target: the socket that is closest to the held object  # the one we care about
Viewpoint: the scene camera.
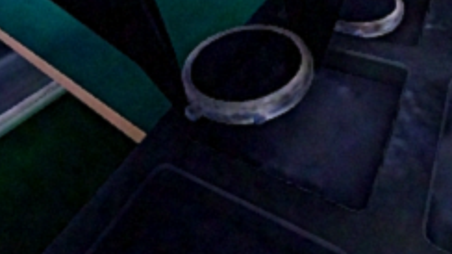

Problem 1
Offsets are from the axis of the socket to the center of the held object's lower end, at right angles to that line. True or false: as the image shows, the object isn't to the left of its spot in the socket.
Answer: False
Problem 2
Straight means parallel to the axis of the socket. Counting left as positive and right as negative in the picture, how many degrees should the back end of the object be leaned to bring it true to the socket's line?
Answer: -4°
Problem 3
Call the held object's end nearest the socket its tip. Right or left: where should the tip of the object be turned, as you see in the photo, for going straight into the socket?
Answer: left
